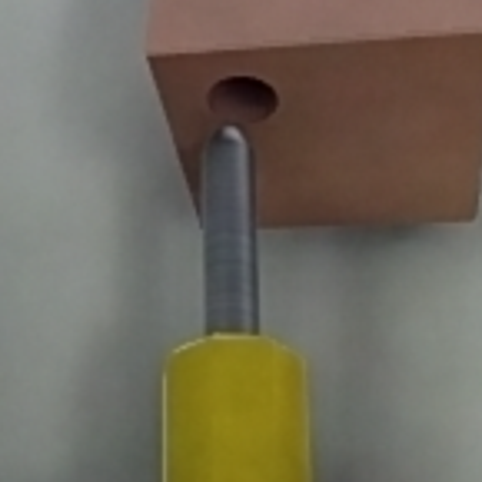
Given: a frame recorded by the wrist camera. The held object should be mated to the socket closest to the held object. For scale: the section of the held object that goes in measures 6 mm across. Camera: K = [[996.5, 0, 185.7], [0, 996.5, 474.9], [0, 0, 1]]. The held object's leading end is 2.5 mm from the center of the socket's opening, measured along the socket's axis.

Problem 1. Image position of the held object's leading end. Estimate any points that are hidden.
(227, 135)

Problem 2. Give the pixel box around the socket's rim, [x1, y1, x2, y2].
[206, 76, 278, 123]

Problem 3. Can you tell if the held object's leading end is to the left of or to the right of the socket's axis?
Left

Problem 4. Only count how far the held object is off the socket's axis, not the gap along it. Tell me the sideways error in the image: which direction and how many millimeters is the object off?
Left, 1.3 mm

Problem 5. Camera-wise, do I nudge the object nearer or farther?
nearer

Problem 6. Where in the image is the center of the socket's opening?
(242, 100)

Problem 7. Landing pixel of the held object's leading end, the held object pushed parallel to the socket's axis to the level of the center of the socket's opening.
(229, 117)

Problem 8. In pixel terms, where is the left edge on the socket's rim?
(206, 98)

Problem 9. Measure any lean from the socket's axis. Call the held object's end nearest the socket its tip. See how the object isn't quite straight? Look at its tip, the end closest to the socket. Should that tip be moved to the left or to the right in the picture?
Right

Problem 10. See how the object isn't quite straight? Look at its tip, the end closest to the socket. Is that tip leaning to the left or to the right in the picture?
Left
